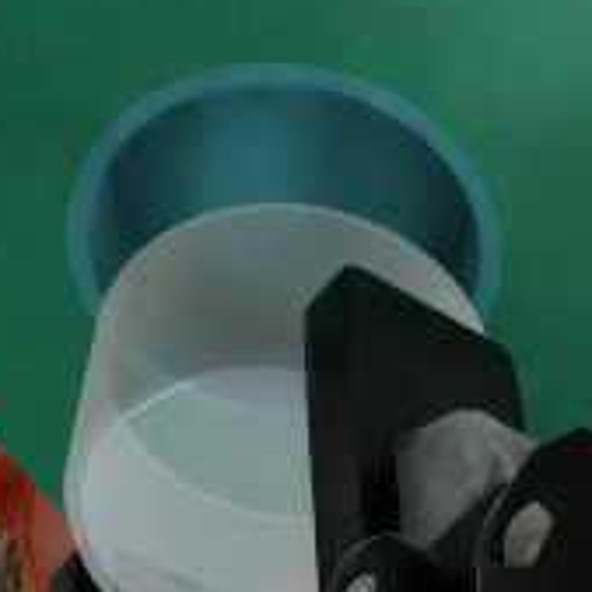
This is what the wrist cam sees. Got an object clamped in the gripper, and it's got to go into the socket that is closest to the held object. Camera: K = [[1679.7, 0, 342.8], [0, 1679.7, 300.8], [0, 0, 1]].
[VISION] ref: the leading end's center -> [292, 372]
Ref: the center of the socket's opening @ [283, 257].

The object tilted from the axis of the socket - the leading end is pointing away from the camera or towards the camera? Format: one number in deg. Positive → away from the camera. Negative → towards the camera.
1.4
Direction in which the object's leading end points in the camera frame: [0.06, -0.58, 0.81]

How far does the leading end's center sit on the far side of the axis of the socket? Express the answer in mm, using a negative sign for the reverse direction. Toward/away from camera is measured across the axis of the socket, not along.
4.6

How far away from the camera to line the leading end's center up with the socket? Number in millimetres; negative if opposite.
-4.6
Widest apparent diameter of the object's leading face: 399 px
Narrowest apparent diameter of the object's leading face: 316 px
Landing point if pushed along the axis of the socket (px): [301, 291]
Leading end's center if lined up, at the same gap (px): [274, 338]
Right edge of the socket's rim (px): [482, 280]
